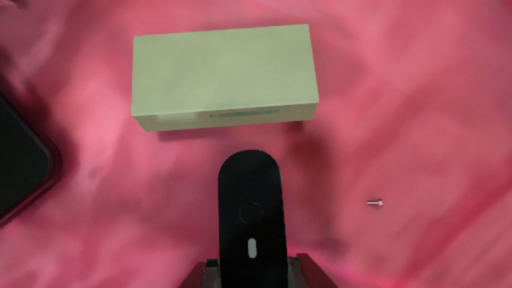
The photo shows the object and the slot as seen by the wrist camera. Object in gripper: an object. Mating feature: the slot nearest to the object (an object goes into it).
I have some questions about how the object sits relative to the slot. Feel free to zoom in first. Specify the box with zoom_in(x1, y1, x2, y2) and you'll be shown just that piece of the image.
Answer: zoom_in(100, 28, 360, 288)
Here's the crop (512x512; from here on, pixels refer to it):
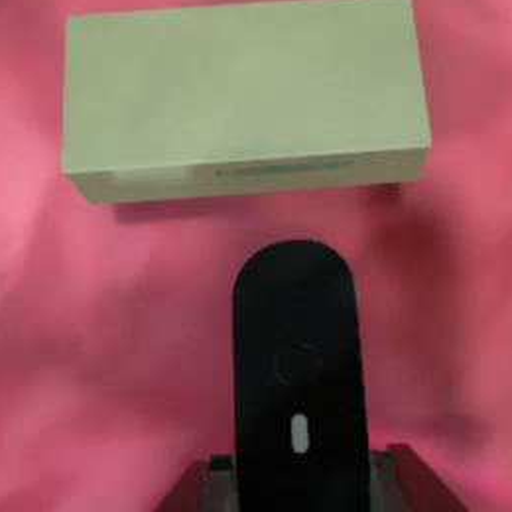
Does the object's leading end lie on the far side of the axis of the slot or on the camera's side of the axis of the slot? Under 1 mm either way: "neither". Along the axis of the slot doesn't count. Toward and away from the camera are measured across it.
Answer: Far side
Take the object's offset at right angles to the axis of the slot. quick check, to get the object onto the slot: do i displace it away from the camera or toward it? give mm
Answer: toward the camera, 5.0 mm
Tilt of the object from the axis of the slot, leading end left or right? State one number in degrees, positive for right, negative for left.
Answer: 1.1
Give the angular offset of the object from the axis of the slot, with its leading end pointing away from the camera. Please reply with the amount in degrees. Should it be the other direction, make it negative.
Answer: 1.9
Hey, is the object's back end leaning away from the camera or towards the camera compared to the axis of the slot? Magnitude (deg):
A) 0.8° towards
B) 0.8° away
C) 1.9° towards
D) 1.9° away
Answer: C
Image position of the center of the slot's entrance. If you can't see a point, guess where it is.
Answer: (284, 169)
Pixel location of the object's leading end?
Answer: (290, 241)
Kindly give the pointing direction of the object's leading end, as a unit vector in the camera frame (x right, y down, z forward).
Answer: [-0.06, -0.93, 0.35]
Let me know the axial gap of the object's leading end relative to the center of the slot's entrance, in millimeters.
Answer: 9.1
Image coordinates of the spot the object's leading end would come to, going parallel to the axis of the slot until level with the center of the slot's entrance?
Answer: (286, 182)
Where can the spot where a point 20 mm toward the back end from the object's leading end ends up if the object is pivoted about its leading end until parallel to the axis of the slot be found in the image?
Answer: (300, 382)
